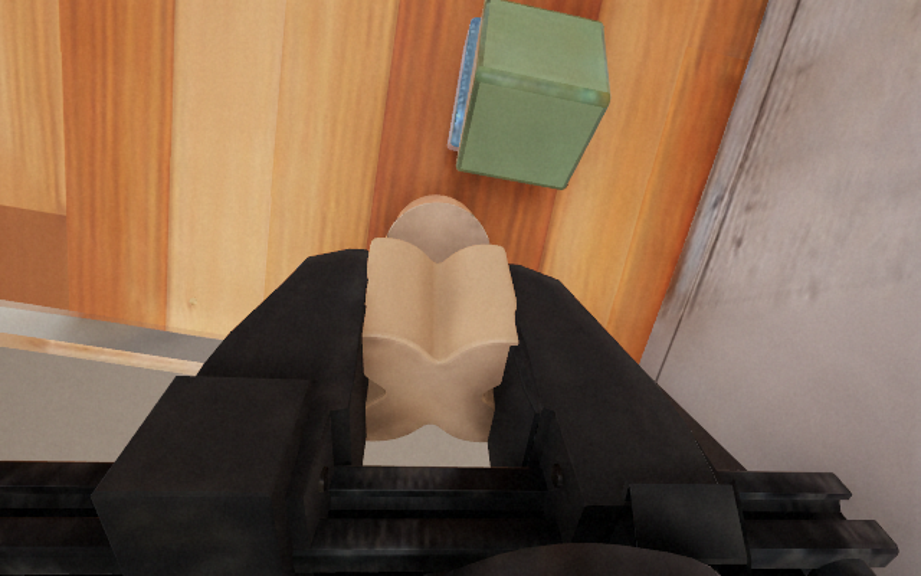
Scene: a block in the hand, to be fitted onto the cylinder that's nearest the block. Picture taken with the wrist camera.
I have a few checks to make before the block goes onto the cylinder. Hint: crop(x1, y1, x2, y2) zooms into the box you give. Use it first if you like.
crop(310, 150, 600, 440)
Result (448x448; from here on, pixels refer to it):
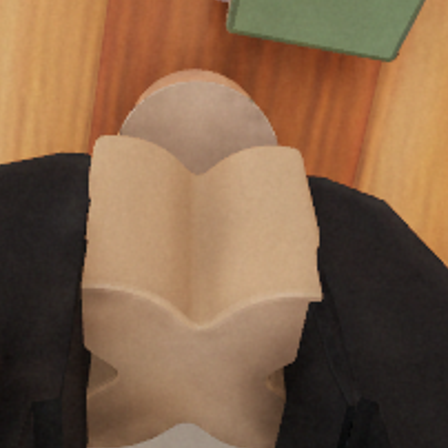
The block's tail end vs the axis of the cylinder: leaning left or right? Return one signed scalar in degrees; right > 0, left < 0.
-1
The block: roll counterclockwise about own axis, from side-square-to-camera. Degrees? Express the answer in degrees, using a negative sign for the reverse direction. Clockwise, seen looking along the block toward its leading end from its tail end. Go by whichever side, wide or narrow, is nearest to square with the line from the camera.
-4
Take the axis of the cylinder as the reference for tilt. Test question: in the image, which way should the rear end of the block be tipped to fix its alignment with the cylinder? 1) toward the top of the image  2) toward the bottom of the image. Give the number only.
1
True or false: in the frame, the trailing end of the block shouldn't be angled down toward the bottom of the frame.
True
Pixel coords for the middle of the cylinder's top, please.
(197, 165)
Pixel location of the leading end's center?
(193, 221)
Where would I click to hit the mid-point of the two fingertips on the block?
(192, 248)
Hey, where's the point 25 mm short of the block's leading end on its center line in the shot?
(193, 379)
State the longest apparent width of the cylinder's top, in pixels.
168 px
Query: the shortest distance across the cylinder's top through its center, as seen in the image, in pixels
163 px
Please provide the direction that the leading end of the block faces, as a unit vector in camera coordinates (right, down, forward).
[-0.05, -0.61, 0.79]
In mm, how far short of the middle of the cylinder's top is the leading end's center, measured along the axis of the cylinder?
Unclear from nearly end-on: probably 29 to 42 mm. A side view would help.
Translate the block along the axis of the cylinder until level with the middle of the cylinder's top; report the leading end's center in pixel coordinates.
(191, 168)
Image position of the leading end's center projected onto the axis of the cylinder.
(201, 217)
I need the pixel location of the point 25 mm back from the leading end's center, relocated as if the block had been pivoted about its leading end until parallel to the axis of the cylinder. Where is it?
(195, 295)
